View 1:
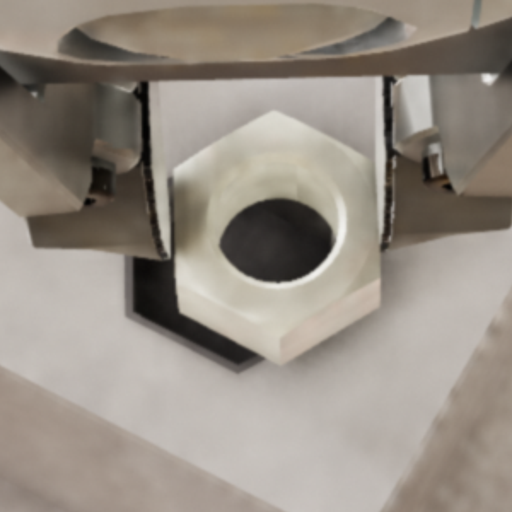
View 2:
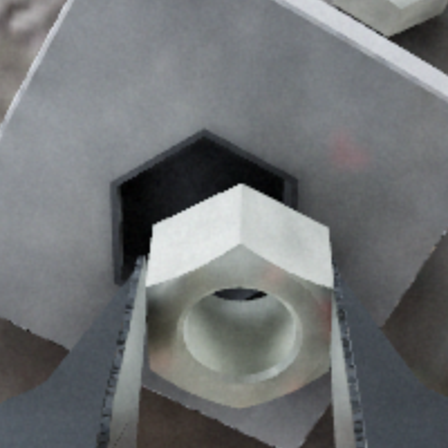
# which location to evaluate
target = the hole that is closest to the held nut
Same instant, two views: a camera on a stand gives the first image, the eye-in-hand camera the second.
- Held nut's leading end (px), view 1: (278,257)
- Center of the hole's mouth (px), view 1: (235,258)
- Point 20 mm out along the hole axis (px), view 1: (244,163)
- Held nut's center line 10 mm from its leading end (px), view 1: (277,231)
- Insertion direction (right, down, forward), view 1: [-0.08, 0.49, 0.87]
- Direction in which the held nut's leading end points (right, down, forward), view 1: [-0.02, 0.29, 0.96]
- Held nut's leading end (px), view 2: (240,260)
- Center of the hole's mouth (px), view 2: (204,231)
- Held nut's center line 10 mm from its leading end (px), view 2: (239,313)
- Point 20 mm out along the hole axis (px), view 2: (210,303)
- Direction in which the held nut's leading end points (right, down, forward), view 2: [-0.03, -0.55, 0.83]
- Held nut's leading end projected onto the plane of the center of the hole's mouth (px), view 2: (238,246)
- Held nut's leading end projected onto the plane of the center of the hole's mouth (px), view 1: (276,275)

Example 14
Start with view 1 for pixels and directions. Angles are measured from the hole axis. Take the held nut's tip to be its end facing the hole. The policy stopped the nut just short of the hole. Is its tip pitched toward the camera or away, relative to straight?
Its tip is pitched away from the camera.

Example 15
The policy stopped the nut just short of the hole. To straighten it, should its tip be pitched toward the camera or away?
Its tip should be pitched toward the camera.

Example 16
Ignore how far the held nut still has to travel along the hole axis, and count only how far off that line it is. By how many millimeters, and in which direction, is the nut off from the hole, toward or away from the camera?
1.5 mm toward the camera

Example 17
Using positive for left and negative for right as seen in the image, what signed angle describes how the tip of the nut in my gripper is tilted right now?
-2°

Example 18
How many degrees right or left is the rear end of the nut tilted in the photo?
2° left.

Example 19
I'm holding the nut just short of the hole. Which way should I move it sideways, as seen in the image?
Left.

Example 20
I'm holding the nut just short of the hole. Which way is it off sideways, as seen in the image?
Right.

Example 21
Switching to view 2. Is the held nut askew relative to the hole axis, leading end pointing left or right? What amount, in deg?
5° right

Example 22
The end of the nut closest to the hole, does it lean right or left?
It leans right.
